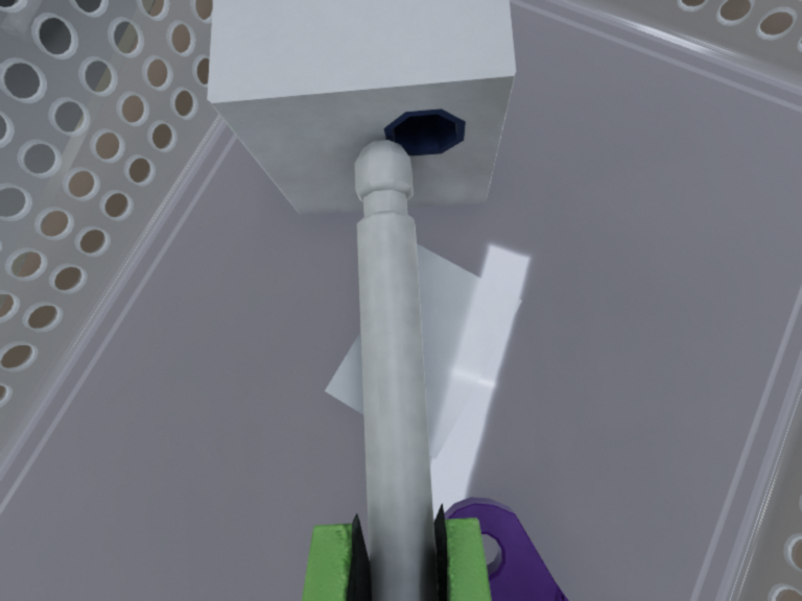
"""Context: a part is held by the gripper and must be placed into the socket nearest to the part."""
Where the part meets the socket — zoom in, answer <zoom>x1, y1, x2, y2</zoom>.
<zoom>230, 70, 500, 340</zoom>
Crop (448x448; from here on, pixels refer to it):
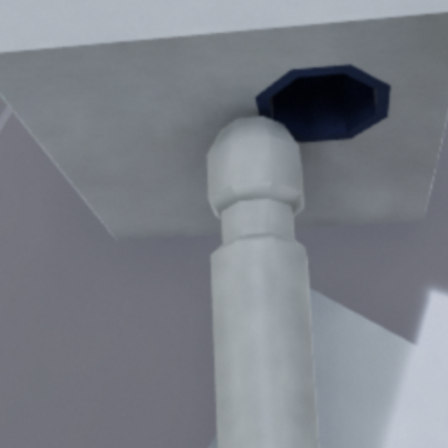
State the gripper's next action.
Shift the part 9 mm right and 2 mm toward the camera. Then push it straight in.
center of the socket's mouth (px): [323, 107]
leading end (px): [253, 132]
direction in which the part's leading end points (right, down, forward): [-0.05, -0.98, 0.19]
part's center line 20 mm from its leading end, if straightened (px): [257, 274]
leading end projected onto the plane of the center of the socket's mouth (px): [253, 120]
